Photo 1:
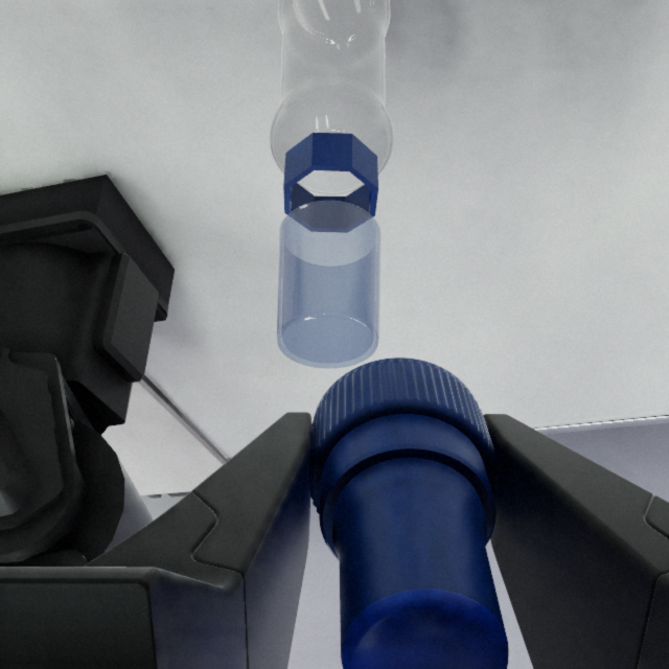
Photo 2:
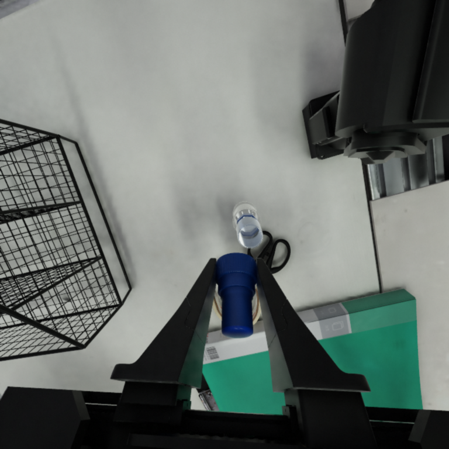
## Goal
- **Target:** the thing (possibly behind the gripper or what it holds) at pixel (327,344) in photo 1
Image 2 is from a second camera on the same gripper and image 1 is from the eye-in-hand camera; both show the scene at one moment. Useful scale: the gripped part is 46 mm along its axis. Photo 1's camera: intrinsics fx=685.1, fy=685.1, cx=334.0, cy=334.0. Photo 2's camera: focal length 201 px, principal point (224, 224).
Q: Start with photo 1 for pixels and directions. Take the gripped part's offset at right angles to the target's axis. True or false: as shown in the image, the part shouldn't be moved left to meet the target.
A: False

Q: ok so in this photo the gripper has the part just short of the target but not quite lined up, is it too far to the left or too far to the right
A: too far to the right

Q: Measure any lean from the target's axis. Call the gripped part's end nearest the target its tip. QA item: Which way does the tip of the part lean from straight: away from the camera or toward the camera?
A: The tip leans 33° away from the camera.

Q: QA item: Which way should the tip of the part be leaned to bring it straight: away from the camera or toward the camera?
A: The tip should be leaned 33° toward the camera.

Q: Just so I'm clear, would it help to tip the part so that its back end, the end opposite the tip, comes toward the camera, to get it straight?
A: No

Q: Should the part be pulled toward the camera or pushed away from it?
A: pushed

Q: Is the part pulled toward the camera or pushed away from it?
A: pulled

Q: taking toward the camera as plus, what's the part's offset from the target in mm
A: +11.8 mm
